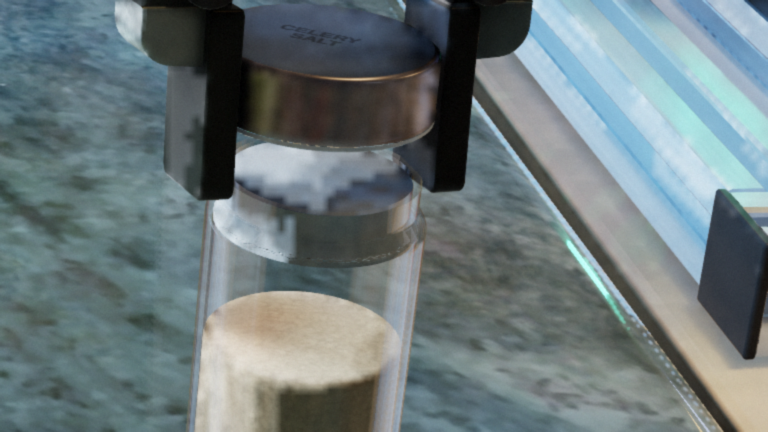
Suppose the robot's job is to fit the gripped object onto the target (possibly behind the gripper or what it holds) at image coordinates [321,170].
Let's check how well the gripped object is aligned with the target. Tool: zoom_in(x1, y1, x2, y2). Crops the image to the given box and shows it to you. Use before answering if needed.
zoom_in(110, 0, 460, 350)
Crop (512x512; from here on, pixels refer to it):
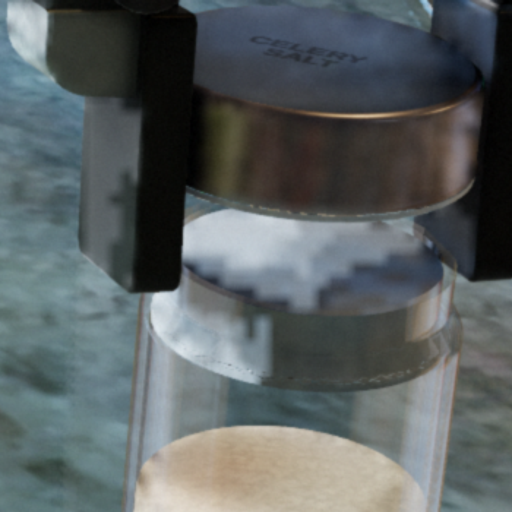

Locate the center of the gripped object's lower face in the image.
(305, 160)

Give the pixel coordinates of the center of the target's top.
(308, 250)

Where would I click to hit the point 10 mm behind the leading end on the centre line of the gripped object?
(313, 89)

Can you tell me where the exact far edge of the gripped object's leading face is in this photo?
(312, 103)

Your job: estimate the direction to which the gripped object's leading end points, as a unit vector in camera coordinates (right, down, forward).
[-0.11, 0.92, 0.39]

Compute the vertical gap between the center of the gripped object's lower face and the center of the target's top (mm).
12.3

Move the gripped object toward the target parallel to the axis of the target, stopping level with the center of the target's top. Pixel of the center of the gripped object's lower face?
(296, 244)

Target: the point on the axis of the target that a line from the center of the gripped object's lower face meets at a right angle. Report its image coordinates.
(318, 165)

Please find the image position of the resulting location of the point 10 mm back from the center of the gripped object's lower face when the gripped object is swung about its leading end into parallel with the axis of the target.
(313, 90)

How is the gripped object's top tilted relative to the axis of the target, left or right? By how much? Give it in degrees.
0 degrees

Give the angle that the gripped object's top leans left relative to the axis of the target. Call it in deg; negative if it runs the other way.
0

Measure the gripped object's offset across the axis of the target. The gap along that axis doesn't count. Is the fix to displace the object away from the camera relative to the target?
No

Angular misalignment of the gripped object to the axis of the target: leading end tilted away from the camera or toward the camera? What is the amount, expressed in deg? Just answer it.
2 degrees toward

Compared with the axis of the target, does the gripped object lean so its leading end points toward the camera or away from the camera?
toward
